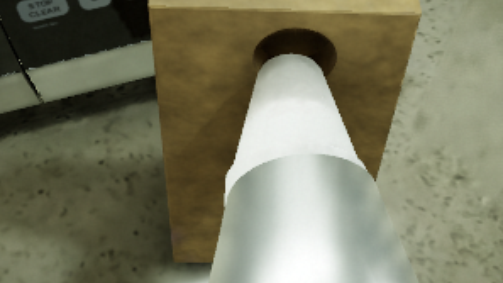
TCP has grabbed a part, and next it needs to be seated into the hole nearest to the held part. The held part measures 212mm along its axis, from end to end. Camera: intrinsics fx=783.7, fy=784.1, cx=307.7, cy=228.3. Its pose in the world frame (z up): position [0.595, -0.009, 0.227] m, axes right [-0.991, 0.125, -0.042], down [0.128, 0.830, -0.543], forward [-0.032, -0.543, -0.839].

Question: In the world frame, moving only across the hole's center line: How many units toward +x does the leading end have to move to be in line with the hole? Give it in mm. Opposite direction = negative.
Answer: -1.8
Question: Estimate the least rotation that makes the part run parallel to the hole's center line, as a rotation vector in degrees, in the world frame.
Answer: [0, 0, 0]
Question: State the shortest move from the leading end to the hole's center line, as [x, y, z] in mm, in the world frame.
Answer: [-1.8, 0.1, 2.6]
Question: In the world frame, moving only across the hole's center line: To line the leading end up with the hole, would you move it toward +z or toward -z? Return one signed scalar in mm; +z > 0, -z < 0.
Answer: 2.6
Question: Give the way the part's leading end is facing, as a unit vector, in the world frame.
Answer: [-0.06, -1.00, 0.00]
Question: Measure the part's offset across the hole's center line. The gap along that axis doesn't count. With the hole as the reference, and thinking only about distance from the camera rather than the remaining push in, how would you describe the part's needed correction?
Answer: Closer to the camera
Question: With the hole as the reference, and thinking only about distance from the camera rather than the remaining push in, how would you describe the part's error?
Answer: Further from the camera than the target
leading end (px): (289, 71)
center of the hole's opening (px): (295, 58)
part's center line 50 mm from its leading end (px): (300, 220)
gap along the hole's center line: 2.1 mm
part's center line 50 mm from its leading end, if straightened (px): (300, 220)
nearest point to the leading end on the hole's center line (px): (295, 64)
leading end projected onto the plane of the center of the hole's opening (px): (289, 65)
